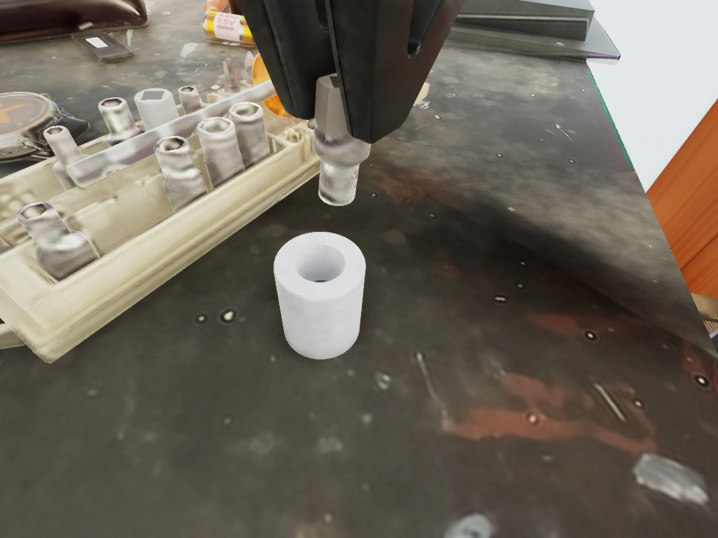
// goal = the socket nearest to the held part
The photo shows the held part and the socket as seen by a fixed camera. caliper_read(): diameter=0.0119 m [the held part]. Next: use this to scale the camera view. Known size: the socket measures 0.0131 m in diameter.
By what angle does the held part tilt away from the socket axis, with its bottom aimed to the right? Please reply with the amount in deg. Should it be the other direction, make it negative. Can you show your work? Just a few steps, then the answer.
Bottom at (336, 196)
10 mm back along its center line: (340, 156)
If it were straight, that would be at (336, 158)
The difference has a component of 3.8 px to the right
At about 4.69 px/mm, that's 3.8 / 4.69 = 0.8 mm
Its top leans asin(0.8 / 10) = 5° that way, so its bottom points to the left
Answer: -5

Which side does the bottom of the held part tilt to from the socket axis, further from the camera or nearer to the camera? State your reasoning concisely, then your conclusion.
If it were straight, the held part would be seen about 52° from end-on
It's seen about 58° from end-on
Its top leans 58 - 52 = 6° further from the camera, so its bottom points nearer to the camera
Answer: nearer

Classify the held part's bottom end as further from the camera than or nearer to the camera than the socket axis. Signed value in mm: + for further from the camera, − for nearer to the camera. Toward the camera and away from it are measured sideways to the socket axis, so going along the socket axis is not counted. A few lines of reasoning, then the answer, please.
Bottom at (336, 196), socket at (319, 262)
Gap along the axis ≈ 18.1 mm
Pushed straight in, it lands at (335, 250)
Its miss has a component of 12.0 px further from the camera
Scale that way ≈ 2.77 px/mm
Offset = 12.0 / 2.77 = 4.3 mm
Answer: 4.3

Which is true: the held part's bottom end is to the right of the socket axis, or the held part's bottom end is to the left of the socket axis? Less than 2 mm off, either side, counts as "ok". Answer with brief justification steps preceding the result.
Bottom at (336, 196), socket at (319, 262)
Gap along the axis ≈ 18.1 mm
Pushed straight in, it lands at (335, 250)
Its miss has a component of 16.0 px to the right
Scale that way ≈ 3.81 px/mm
Offset = 16.0 / 3.81 = 4.2 mm
Answer: right

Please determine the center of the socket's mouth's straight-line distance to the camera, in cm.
10.0 cm

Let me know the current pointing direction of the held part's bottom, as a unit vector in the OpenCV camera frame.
[-0.13, 0.73, 0.67]

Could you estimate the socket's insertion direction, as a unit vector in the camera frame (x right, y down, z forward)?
[-0.05, 0.66, 0.75]

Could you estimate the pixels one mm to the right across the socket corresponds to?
3.9
